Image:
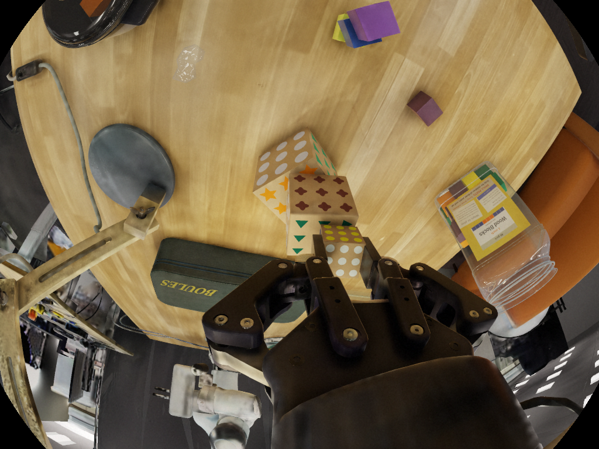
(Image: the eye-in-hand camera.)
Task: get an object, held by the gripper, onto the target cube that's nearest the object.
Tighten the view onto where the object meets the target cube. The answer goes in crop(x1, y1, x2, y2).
crop(280, 170, 440, 330)
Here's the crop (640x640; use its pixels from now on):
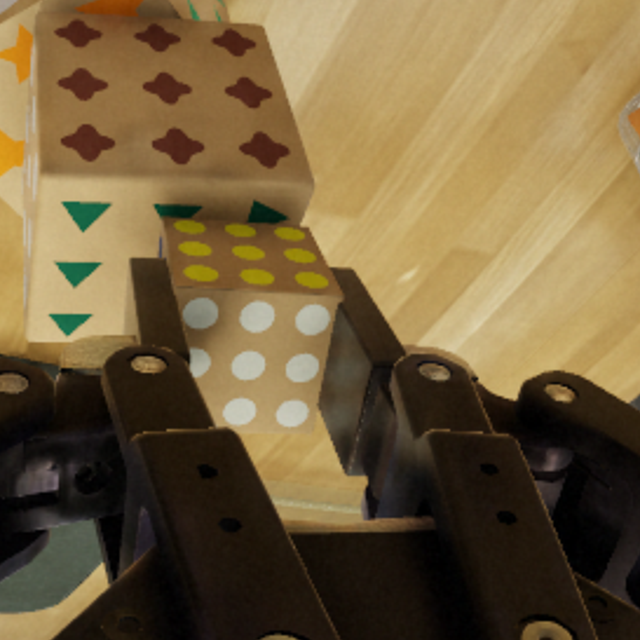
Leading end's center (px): [225, 287]
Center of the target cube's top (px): [160, 273]
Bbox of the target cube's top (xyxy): [25, 176, 318, 347]
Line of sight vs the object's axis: 29°
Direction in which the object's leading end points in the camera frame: [0.01, -0.39, 0.92]
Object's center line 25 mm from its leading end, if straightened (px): [245, 393]
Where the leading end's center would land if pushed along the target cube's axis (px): [220, 258]
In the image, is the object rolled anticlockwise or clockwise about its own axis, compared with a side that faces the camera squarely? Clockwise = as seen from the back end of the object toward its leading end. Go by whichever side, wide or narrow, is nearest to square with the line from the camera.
Clockwise
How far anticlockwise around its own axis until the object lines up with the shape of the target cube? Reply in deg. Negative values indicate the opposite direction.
-1
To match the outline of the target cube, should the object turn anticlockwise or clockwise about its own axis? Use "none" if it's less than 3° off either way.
none
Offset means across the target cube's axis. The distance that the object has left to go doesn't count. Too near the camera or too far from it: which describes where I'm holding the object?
Too near the camera.
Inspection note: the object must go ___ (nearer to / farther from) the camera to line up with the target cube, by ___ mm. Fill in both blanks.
Farther from, 1.5 mm
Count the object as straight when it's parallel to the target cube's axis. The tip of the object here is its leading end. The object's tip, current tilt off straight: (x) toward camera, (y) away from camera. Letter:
y
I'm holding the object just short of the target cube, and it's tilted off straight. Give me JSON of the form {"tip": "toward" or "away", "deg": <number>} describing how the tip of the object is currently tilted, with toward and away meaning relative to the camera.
{"tip": "away", "deg": 24}
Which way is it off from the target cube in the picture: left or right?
Right
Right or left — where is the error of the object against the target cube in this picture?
Right
